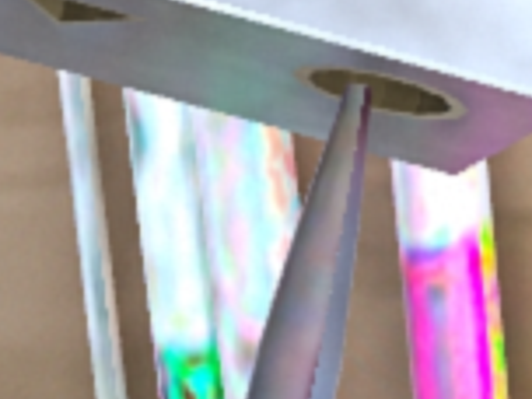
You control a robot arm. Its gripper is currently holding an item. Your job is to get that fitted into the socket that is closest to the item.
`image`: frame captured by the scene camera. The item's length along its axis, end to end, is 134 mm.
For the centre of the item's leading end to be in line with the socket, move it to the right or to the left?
right
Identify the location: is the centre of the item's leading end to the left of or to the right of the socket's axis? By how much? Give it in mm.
left, 1.7 mm
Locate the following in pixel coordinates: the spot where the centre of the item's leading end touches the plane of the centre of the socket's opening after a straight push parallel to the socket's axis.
(360, 83)
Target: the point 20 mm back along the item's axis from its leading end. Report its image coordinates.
(305, 327)
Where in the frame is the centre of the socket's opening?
(379, 92)
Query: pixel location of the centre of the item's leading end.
(359, 86)
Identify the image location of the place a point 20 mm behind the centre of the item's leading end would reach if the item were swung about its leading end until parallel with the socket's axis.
(304, 327)
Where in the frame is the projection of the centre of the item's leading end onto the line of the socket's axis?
(378, 95)
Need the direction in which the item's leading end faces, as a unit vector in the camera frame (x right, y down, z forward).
[0.22, -0.95, 0.21]
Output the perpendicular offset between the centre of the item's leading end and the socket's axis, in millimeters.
2.4 mm
